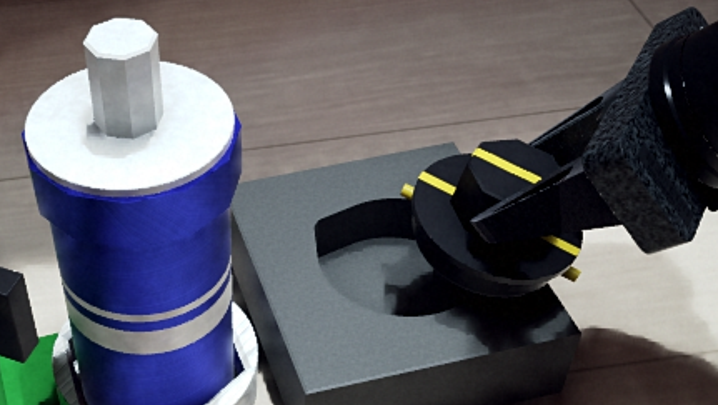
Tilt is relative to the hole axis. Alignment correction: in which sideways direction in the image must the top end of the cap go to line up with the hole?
Left

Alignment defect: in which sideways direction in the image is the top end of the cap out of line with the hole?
Right

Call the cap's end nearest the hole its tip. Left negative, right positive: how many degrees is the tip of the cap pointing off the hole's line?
-10°

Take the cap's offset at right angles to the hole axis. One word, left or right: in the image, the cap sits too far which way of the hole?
right

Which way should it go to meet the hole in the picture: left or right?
Left
